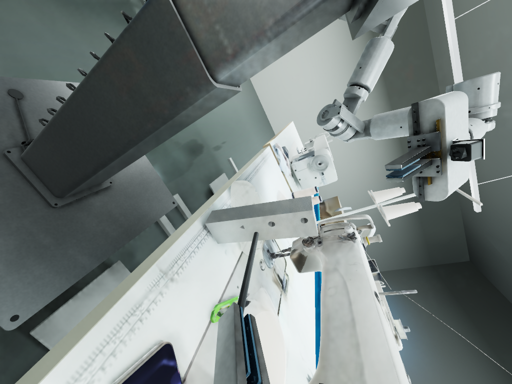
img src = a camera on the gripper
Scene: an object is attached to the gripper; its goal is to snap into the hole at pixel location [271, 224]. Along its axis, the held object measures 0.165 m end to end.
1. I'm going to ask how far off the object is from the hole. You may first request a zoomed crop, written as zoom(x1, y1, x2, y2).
zoom(230, 190, 330, 290)
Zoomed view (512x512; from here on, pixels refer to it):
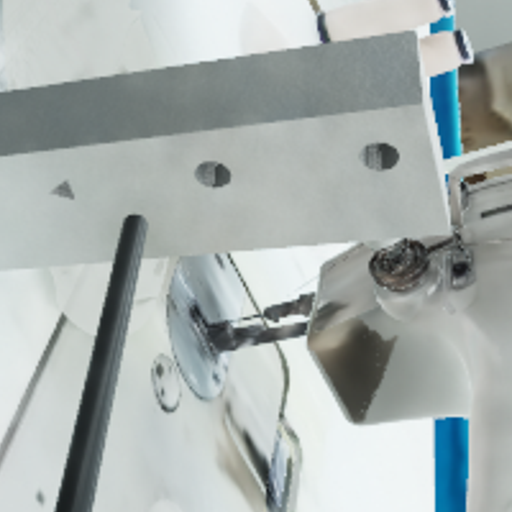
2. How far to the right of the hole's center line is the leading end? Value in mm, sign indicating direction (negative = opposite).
-18.8
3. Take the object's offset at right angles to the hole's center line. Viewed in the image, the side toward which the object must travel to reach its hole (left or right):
Right
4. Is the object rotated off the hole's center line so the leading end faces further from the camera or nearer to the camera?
Further
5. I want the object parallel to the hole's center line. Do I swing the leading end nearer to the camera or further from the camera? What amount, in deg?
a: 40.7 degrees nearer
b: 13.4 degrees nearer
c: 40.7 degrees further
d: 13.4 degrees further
b
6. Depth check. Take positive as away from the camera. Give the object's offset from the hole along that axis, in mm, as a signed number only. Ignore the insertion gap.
+2.6
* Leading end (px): (135, 224)
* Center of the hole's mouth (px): (212, 174)
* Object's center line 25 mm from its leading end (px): (122, 282)
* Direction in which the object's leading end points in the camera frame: [0.13, -0.38, 0.92]
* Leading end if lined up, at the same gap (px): (203, 232)
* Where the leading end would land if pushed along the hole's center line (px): (148, 167)
